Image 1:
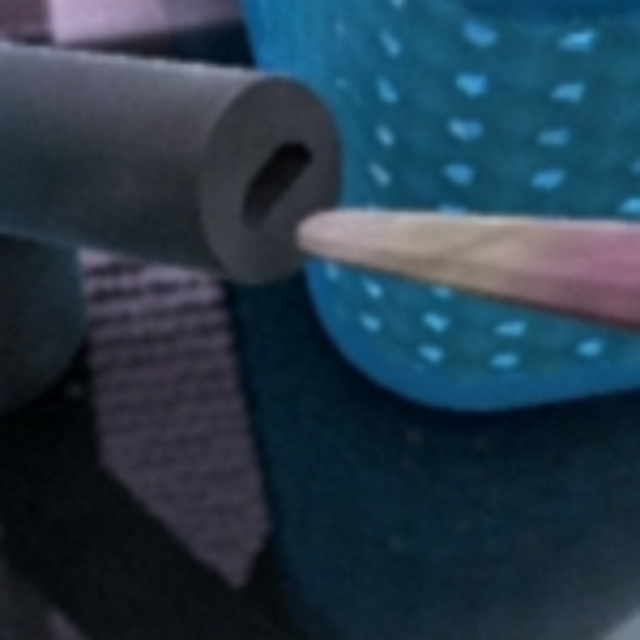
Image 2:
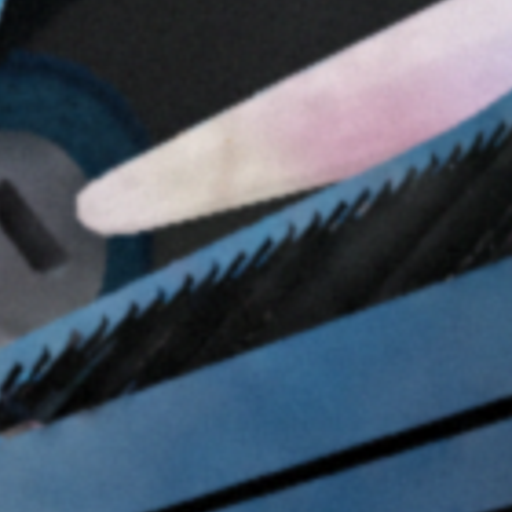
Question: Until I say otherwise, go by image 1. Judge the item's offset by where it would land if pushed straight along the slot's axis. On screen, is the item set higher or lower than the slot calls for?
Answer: lower
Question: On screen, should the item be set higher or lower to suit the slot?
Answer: higher
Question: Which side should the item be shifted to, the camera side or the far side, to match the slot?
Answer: The camera side, 0.8 mm.
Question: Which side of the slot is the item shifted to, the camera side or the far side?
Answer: The far side, 0.8 mm.
